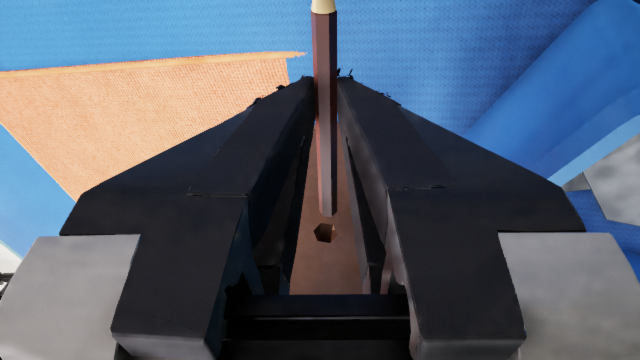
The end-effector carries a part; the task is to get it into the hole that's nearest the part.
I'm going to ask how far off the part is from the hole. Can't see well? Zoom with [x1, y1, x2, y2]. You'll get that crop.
[260, 150, 380, 270]
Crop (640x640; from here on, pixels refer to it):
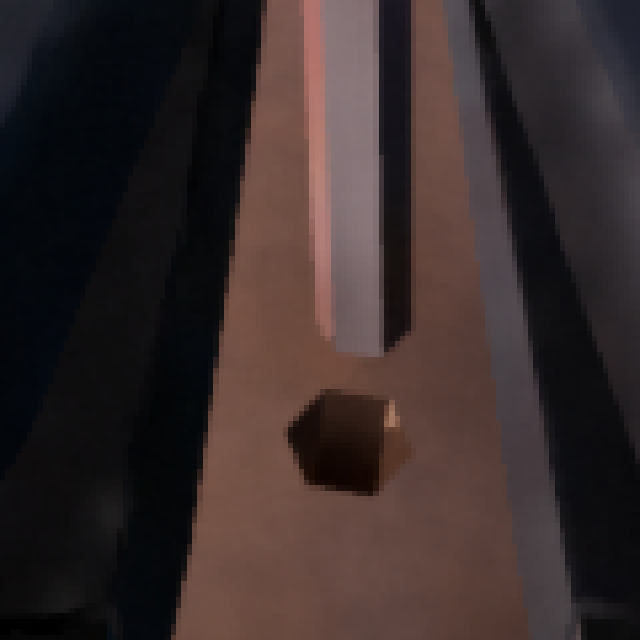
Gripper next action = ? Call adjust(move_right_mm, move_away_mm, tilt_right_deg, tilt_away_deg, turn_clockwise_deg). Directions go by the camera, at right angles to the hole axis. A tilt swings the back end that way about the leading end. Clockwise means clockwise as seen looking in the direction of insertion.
adjust(-0.1, -0.2, 5, -6, 0)
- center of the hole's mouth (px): (348, 441)
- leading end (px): (363, 327)
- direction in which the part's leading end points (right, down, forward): [0.02, 0.74, 0.67]
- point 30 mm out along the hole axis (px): (379, 192)
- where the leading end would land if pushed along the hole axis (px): (350, 439)
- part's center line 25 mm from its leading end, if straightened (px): (392, 93)
